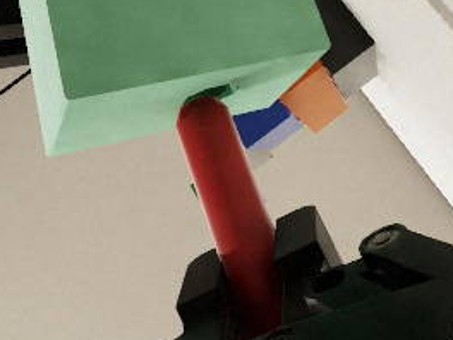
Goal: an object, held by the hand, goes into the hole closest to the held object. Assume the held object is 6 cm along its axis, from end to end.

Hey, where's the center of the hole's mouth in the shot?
(210,95)
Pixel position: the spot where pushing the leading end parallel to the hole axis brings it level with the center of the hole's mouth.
(195,100)
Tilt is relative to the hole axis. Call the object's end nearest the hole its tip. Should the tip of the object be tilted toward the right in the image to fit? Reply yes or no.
yes
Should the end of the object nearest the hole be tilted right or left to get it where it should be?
right
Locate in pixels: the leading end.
(196,103)
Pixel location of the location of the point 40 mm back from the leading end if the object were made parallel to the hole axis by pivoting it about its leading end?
(259,331)
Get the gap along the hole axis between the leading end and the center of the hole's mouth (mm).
0.7 mm
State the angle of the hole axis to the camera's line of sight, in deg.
75.7°
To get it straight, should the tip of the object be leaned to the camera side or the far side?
Lean it 3.5° to the camera side.
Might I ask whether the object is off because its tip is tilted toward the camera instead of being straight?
No
